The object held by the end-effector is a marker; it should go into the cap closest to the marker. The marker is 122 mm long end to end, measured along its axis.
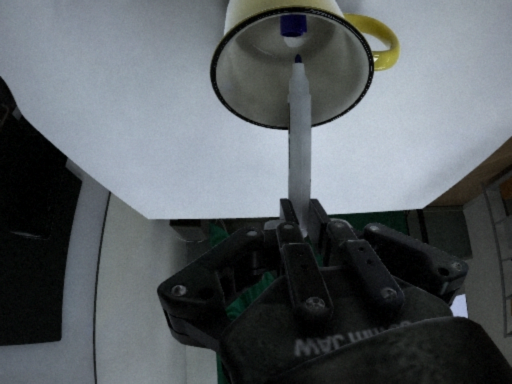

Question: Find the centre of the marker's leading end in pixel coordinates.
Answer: (297, 54)
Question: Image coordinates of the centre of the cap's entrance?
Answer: (291, 34)
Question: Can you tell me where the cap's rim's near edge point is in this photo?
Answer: (291, 31)
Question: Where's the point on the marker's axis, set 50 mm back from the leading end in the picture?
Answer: (299, 127)
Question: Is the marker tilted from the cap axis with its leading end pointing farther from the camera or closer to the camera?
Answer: farther
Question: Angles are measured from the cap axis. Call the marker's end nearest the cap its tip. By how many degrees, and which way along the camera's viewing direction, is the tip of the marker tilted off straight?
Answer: 9° away from the camera
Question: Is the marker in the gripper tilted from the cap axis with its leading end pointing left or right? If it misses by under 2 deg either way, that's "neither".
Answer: neither
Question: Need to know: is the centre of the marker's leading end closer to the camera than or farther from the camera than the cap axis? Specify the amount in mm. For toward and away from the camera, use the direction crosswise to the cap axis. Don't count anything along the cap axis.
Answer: Can't tell exactly from this view: somewhere between 10 mm closer and 1 mm farther. A closer look or another angle would help.
